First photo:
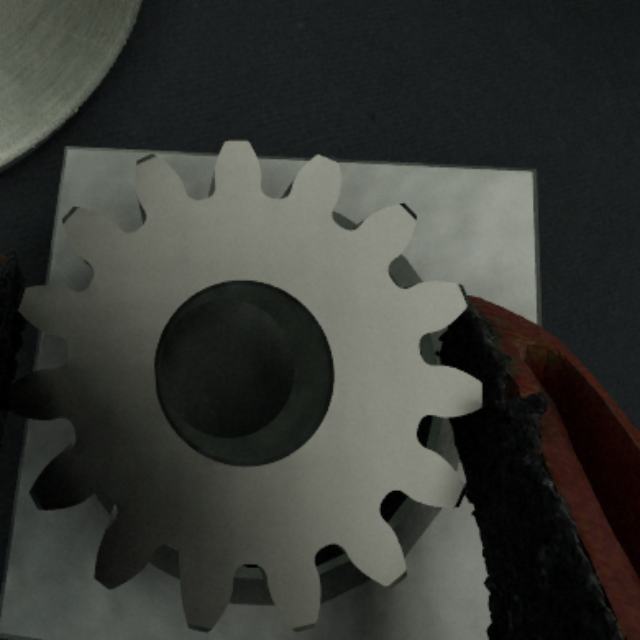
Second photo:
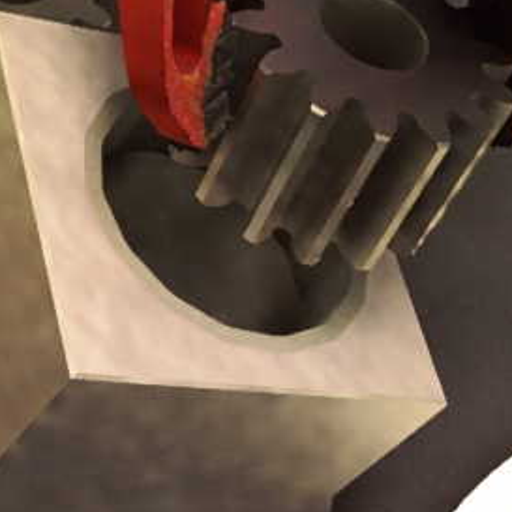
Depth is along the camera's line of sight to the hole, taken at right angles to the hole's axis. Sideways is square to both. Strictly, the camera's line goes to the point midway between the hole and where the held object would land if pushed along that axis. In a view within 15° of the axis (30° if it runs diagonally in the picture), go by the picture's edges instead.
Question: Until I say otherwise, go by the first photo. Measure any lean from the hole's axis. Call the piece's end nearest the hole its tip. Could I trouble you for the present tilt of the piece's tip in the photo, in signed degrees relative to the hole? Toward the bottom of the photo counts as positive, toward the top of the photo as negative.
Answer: -7°
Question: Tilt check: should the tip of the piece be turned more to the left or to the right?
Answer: right
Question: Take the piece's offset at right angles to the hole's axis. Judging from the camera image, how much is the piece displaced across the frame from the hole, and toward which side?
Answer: 3 mm toward the left
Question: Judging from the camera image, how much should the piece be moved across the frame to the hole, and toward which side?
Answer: 3 mm toward the right
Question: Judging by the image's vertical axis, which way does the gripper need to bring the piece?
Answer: Down
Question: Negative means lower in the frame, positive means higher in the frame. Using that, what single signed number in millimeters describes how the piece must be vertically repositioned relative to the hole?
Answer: -1 mm
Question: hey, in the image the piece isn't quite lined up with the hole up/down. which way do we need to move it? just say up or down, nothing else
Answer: down
